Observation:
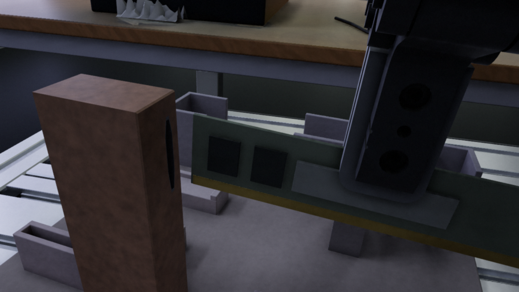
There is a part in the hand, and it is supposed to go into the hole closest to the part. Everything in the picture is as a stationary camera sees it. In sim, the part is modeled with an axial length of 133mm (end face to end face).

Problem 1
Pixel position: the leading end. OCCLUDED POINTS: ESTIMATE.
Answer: [192, 149]
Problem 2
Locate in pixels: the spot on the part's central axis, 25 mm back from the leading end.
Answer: [268, 168]
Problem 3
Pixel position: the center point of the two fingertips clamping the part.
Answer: [383, 158]
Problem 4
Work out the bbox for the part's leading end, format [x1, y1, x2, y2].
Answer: [190, 113, 194, 183]
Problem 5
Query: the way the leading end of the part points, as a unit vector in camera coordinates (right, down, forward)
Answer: [-0.96, -0.23, 0.16]
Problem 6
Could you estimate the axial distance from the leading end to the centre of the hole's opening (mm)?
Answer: 8
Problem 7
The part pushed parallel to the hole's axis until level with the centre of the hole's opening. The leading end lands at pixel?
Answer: [169, 144]
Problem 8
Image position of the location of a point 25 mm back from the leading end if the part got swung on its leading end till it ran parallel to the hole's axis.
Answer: [267, 166]
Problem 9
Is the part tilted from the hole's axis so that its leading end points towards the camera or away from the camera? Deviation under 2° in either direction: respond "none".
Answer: towards
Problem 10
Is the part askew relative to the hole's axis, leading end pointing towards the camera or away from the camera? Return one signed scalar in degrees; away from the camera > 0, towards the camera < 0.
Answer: -6
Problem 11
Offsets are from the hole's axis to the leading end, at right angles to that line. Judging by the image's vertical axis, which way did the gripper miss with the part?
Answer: Up
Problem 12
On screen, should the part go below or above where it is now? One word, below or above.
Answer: below
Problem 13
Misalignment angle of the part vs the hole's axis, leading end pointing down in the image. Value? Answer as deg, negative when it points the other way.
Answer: -1
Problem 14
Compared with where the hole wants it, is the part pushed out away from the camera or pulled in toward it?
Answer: Pulled in
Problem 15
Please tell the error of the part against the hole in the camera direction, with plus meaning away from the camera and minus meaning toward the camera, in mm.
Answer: -2 mm
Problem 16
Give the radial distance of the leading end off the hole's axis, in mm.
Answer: 4
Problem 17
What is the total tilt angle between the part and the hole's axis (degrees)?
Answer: 6
